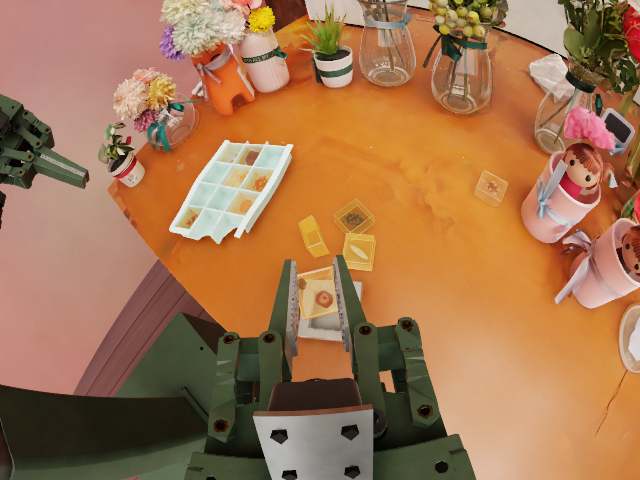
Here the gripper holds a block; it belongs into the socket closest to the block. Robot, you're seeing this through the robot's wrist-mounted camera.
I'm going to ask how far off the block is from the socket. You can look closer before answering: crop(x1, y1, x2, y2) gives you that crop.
crop(250, 250, 350, 350)
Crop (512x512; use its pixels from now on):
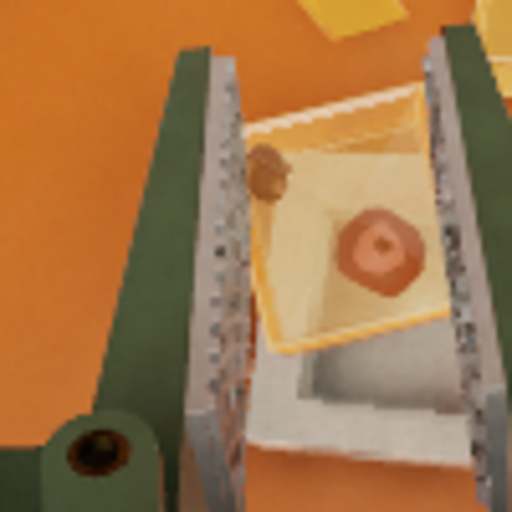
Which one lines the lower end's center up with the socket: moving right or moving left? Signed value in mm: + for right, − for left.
0.5
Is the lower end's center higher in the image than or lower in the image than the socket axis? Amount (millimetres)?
3.7 mm higher
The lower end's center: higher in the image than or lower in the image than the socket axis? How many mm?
3.7 mm higher
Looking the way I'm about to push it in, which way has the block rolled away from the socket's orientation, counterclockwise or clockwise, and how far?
Counterclockwise, 20°.
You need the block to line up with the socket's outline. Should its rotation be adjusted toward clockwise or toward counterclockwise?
It should be adjusted toward clockwise.
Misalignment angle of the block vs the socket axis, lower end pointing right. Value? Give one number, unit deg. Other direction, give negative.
-9
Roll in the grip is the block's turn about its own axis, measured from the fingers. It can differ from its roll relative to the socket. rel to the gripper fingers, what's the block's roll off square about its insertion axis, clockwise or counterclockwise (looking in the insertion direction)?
counterclockwise
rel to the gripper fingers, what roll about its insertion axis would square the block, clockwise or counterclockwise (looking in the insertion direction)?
clockwise
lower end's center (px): (352, 237)
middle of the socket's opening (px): (399, 309)
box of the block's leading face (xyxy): [235, 117, 473, 360]
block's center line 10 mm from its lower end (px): (349, 222)
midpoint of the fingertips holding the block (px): (334, 119)
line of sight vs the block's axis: 12°
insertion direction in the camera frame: [0.20, 0.42, 0.89]
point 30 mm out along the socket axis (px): (365, 272)
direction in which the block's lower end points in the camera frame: [0.04, 0.40, 0.92]
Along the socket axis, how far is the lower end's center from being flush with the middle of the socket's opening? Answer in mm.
Hard to tell from nearly end-on: about 29 to 55 mm. A look from the side would help.
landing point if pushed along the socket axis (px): (396, 288)
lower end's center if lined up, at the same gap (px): (355, 262)
